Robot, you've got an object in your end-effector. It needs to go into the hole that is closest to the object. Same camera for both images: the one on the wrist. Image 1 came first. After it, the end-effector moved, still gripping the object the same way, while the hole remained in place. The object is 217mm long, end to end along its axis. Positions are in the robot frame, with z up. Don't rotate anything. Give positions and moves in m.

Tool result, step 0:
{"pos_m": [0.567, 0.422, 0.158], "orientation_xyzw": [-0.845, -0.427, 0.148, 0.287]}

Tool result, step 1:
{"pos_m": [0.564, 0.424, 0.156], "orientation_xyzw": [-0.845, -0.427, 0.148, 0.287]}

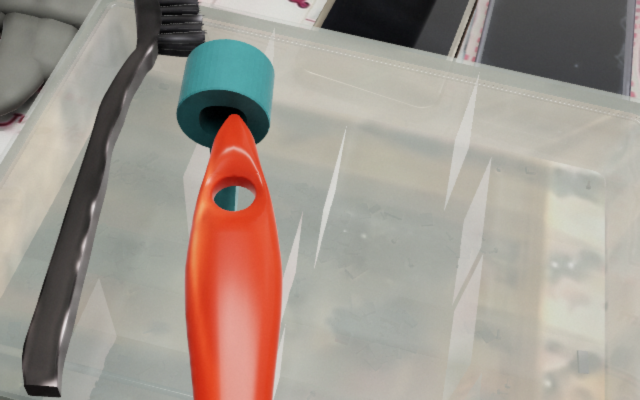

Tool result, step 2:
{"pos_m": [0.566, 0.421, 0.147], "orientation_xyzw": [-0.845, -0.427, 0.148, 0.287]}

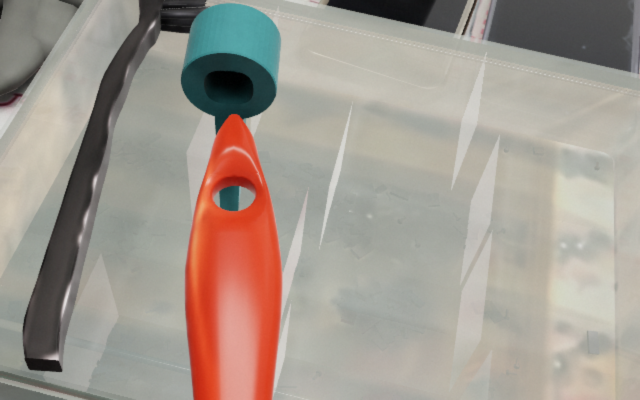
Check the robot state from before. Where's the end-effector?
[0.566, 0.421, 0.147]
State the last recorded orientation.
[-0.845, -0.427, 0.148, 0.287]
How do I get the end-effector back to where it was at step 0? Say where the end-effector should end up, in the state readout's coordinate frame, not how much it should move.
[0.567, 0.422, 0.158]
